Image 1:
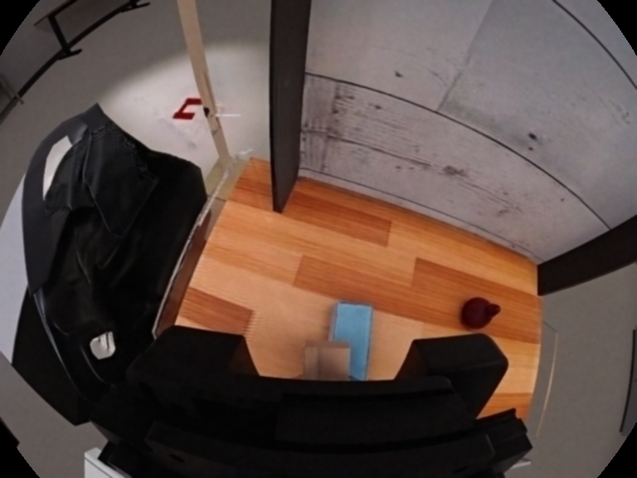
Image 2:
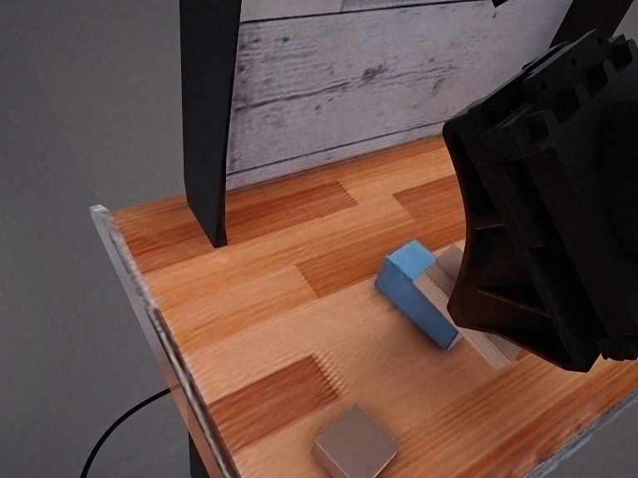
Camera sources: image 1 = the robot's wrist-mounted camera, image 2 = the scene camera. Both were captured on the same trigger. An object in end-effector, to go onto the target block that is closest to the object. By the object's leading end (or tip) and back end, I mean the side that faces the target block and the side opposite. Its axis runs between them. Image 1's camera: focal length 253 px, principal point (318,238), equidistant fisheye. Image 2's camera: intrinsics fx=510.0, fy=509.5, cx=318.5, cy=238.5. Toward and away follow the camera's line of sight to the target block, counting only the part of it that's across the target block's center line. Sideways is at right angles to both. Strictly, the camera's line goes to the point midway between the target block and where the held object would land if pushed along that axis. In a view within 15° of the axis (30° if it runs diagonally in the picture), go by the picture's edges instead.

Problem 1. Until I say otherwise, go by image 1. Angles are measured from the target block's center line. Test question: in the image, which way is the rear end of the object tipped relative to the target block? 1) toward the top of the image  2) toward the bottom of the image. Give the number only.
2
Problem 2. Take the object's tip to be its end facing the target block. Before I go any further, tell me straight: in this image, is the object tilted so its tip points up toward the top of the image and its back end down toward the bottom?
Yes
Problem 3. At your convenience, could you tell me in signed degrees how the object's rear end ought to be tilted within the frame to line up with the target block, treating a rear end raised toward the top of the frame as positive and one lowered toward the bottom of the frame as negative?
+15°
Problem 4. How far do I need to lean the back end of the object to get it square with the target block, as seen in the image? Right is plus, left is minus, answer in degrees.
8°
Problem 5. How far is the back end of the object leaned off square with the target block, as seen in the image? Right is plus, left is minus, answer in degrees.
-8°
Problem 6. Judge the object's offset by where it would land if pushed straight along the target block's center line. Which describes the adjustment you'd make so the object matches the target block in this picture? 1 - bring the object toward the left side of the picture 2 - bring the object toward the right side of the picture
2
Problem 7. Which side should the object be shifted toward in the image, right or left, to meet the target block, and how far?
Right, 21.0 mm
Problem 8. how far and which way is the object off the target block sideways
21.0 mm left
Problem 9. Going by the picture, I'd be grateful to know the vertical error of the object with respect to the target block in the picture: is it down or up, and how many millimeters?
Down, 25.8 mm
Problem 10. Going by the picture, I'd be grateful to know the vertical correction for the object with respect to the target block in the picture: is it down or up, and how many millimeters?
Up, 25.8 mm
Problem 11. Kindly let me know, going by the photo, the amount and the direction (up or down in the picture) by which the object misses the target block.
Down, 25.8 mm
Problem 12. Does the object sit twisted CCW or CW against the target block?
It sits twisted 6° CCW.
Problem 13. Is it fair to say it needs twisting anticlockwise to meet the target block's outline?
No
